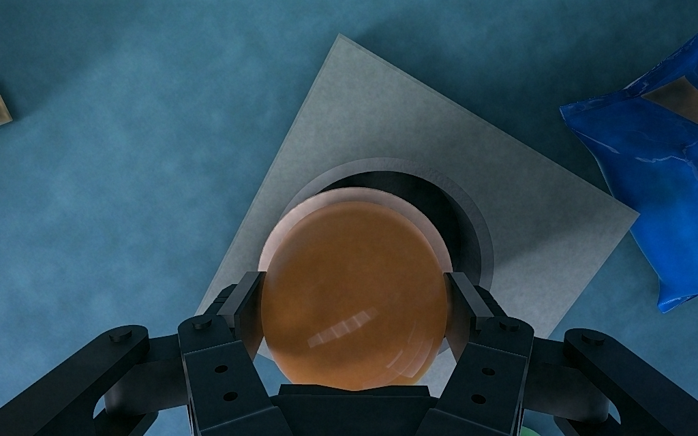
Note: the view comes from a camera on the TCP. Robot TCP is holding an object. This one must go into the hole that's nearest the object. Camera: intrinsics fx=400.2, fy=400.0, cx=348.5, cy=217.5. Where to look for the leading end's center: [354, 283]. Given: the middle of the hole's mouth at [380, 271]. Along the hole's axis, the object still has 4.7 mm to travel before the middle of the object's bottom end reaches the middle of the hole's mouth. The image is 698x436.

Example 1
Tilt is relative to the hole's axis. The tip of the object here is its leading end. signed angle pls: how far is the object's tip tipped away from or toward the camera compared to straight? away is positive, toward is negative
+3°

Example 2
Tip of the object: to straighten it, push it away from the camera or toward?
Toward

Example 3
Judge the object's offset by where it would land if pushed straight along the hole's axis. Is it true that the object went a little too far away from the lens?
Yes

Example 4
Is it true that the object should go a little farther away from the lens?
No
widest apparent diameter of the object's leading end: 194 px
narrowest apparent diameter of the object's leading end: 184 px
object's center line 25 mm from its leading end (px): [353, 307]
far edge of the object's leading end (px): [365, 372]
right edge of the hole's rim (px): [481, 260]
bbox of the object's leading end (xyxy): [258, 187, 452, 372]
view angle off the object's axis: 20°
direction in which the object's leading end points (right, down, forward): [0.03, -0.18, 0.98]
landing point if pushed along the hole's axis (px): [354, 279]
